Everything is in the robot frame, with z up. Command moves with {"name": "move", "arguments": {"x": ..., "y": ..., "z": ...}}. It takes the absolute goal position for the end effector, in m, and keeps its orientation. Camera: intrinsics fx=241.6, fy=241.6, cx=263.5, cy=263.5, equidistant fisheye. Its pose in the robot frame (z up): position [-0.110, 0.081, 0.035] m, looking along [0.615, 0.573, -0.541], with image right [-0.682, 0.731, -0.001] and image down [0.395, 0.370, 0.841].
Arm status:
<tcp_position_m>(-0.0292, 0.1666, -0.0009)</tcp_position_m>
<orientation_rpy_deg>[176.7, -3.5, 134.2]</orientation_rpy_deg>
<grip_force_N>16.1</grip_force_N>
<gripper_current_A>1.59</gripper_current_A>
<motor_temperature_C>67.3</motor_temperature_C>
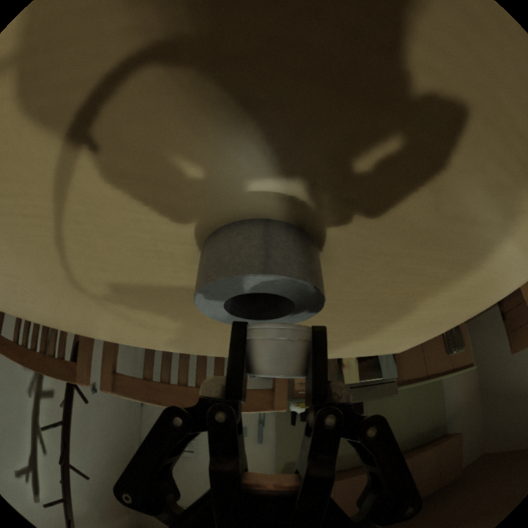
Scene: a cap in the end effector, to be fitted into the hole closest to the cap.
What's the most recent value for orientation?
[176.7, -3.5, 134.2]
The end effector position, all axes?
(-0.0292, 0.1666, -0.0009)
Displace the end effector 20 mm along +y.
{"name": "move", "arguments": {"x": -0.0292, "y": 0.1866, "z": -0.0009}}
